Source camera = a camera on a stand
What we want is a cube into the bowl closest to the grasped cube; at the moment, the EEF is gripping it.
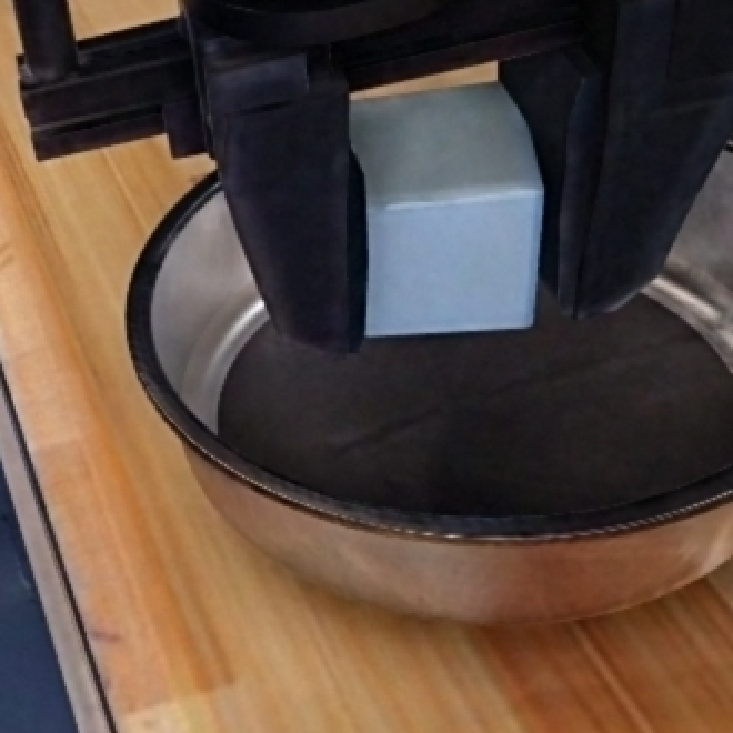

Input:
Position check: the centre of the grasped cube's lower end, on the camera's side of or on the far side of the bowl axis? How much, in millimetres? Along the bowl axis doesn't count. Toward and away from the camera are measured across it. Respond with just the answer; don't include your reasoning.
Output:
2.0 mm to the camera's side
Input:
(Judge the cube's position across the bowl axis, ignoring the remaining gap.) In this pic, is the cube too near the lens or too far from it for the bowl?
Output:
Too near
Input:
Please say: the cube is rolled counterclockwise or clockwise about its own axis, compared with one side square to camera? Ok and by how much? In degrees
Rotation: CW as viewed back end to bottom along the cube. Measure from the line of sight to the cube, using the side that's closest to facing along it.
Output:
5° counterclockwise
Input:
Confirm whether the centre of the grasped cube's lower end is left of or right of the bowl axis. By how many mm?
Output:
4.4 mm left
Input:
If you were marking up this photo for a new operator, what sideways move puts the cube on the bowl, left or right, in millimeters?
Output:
Right, 4.4 mm
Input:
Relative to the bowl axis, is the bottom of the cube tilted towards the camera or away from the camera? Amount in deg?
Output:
1° away
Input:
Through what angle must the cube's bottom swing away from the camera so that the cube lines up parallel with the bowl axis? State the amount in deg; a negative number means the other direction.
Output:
-1
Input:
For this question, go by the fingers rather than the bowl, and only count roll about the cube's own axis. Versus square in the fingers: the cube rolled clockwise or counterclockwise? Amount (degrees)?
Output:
11° clockwise
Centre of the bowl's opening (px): [461, 272]
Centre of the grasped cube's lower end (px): [426, 275]
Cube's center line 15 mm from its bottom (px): [427, 191]
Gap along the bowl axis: 1.2 mm
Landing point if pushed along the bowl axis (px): [427, 282]
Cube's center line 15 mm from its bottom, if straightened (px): [425, 190]
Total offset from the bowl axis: 4.8 mm
